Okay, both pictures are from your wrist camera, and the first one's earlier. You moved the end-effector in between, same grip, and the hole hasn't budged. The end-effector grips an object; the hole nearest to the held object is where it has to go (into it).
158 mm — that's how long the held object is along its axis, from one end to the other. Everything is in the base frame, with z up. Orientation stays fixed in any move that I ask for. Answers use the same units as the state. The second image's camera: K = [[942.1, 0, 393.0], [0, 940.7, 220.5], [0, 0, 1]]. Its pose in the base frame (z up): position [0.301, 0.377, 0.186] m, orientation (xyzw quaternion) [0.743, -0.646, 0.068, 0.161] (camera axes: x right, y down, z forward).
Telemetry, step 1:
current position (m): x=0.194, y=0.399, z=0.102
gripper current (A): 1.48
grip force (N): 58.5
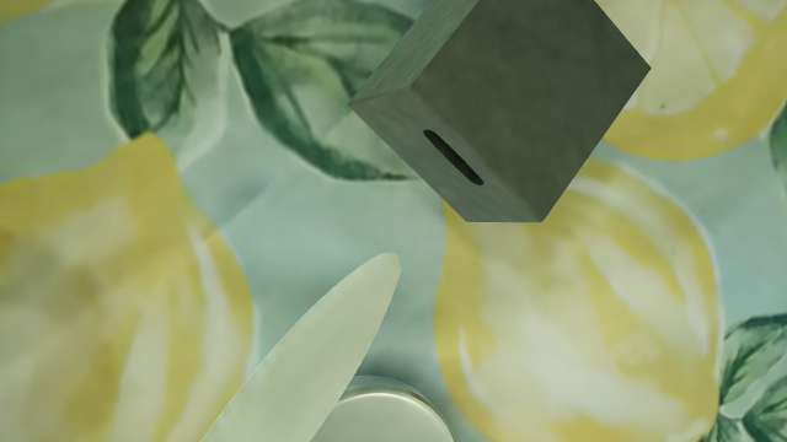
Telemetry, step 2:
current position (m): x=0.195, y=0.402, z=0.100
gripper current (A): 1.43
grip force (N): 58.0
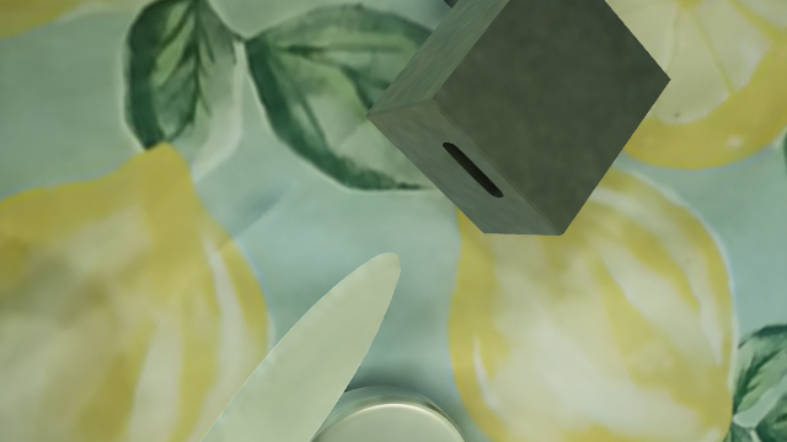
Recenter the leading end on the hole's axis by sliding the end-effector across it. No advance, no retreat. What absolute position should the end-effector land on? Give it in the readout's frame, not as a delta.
x=0.193, y=0.400, z=0.099
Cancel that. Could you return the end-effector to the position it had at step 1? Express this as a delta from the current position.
x=-0.001, y=-0.003, z=0.002
